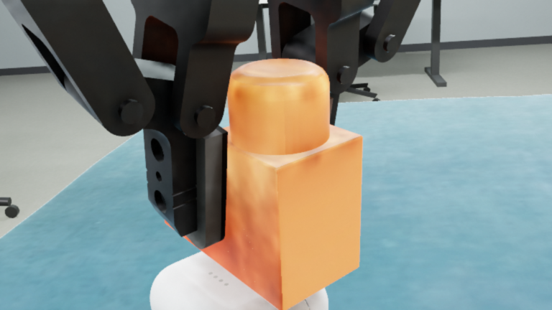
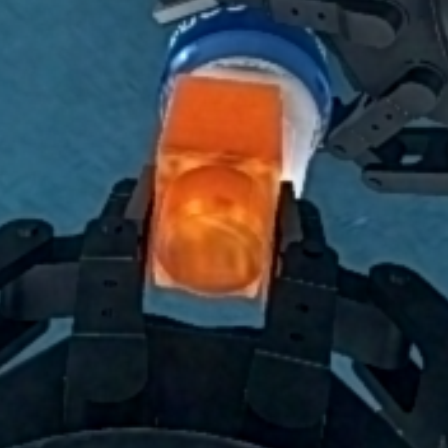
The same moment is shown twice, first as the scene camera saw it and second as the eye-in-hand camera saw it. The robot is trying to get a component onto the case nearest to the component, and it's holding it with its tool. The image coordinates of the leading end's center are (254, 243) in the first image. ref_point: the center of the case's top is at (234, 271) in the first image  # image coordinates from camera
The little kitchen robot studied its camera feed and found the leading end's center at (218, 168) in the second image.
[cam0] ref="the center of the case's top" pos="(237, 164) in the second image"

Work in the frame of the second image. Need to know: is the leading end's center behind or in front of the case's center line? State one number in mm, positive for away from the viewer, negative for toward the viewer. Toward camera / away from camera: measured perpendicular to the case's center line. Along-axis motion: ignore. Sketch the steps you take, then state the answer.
The second image: leading end at (218, 168), case at (237, 164)
The first image: leading end at (254, 243), case at (234, 271)
Let g be the gap along the axis, d the offset away from the second image's camera, and s the offset to the right in the second image
s ≈ -5.6 mm
In the second image it looks 1.9 mm out along the axis: 0.61 g + 0.79 d + 0.02 s = 1.9
In the first image it looks 7.5 mm out along the axis: 0.86 g + 0.44 d - 0.27 s = 7.5
Solving: g = 9.4 mm, d = -4.7 mm
Answer: -4.7
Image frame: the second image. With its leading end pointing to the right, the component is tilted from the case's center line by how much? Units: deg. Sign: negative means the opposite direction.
-1
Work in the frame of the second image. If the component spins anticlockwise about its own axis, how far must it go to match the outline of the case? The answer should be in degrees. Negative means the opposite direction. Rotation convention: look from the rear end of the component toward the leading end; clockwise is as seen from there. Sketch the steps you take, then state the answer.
Across its leading end, its midline runs from (170, 162) to (267, 174)
Matched to the case, that would run from (170, 162) to (267, 174)
So it's rolled about 0°
Answer: 0
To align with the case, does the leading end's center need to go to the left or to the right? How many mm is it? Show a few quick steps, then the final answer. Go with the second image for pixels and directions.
Leading end at (218, 168), case at (237, 164)
Gap along the axis ≈ 9.4 mm
Pushed straight on, it lands at (221, 149)
Its miss has a component of 17.8 px to the left
Scale that way ≈ 3.17 px/mm
Offset = 17.8 / 3.17 = 5.6 mm
Answer: 5.6 mm right
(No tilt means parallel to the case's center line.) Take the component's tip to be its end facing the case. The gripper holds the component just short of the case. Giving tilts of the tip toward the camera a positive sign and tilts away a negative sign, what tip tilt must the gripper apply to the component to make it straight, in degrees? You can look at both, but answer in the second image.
+5°
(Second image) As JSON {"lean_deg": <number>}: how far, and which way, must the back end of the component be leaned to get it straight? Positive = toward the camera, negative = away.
{"lean_deg": -5}
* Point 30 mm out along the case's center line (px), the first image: (223, 184)
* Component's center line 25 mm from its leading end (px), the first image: (249, 171)
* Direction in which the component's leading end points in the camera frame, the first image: [0.04, 0.91, 0.40]
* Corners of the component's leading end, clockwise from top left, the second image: (177, 72), (280, 84), (255, 253), (164, 241)
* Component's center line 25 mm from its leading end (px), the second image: (213, 219)
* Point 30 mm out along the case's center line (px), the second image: (230, 229)
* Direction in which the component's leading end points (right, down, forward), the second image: [0.09, -0.44, 0.89]
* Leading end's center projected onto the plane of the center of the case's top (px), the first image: (257, 269)
